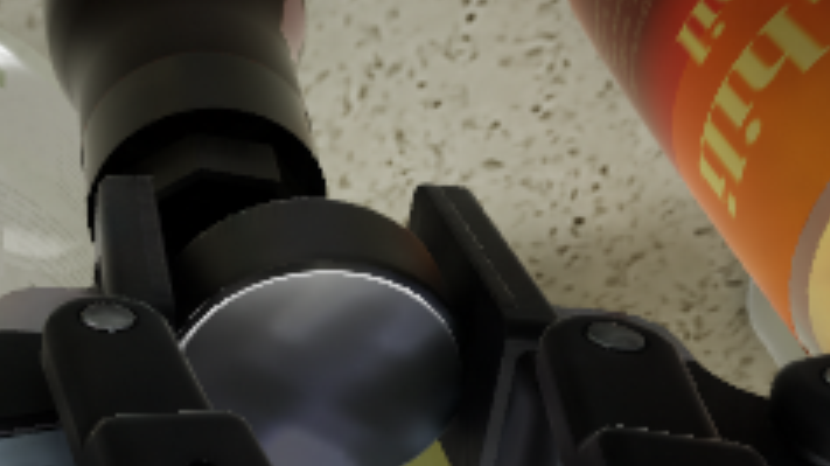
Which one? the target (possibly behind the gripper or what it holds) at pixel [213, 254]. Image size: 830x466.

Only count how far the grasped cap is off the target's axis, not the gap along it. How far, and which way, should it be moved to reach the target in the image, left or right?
8 mm left
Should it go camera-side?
No.
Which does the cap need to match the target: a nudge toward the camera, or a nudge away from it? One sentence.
It needs a nudge away from the camera.
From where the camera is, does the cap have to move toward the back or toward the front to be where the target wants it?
back
